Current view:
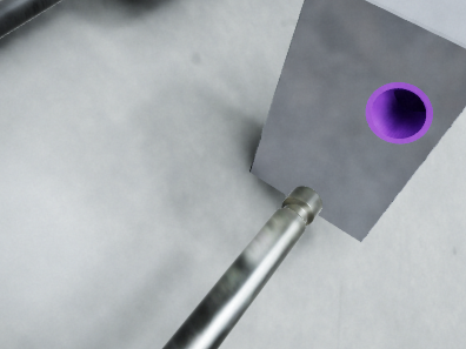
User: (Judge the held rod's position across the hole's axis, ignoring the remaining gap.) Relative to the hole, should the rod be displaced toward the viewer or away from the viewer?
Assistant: Toward the viewer
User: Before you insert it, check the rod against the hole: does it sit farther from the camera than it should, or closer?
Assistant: Farther
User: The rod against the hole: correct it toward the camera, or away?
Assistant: toward the camera
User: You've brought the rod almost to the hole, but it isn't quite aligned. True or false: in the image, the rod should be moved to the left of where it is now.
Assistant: False
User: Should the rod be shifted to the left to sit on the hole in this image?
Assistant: No
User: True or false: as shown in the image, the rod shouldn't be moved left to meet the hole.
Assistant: True
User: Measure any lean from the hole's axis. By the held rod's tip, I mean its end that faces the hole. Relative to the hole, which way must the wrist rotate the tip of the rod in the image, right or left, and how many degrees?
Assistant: Right, 1.8 degrees
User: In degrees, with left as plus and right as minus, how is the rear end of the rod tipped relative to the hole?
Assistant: -1.8°
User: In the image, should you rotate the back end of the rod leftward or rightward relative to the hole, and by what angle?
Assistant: Leftward, 1.8°
